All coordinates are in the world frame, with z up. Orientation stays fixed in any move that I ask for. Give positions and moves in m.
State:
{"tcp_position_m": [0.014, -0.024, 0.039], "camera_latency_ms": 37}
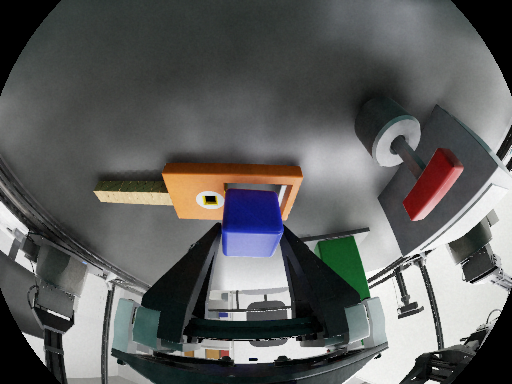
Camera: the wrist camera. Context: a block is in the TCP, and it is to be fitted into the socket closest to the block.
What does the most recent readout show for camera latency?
37 ms

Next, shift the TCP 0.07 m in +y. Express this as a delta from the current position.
[0.000, 0.070, 0.000]
